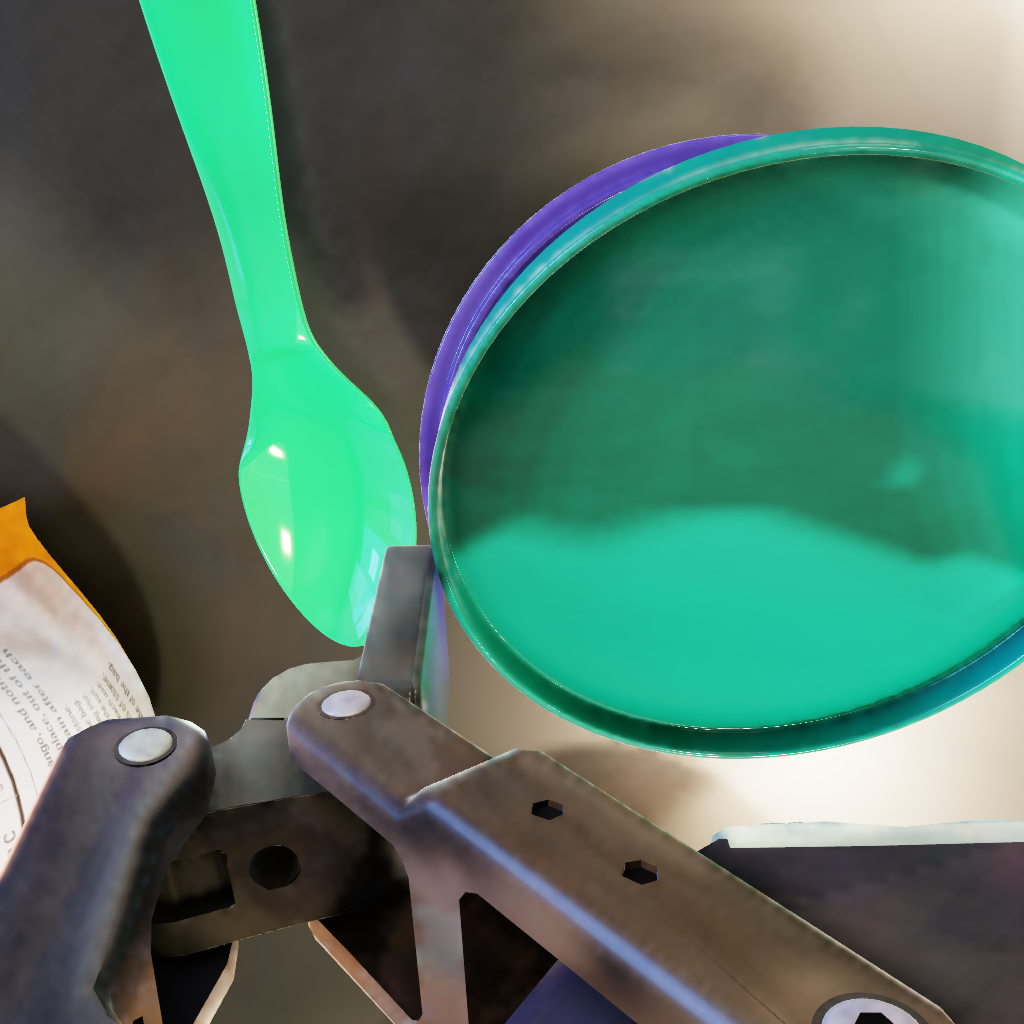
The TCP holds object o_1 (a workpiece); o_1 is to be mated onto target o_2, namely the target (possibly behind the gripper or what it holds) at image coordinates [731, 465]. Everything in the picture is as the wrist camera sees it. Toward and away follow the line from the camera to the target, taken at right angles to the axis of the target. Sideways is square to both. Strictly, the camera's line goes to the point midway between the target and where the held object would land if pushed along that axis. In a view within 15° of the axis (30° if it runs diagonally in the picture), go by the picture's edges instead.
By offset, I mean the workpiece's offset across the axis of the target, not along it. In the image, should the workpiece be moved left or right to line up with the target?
Left
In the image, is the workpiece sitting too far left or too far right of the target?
Right
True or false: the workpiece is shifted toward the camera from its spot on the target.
True
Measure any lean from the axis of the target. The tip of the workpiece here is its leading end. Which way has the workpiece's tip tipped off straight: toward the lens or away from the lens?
Toward the lens, by 16.4°.
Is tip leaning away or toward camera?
toward
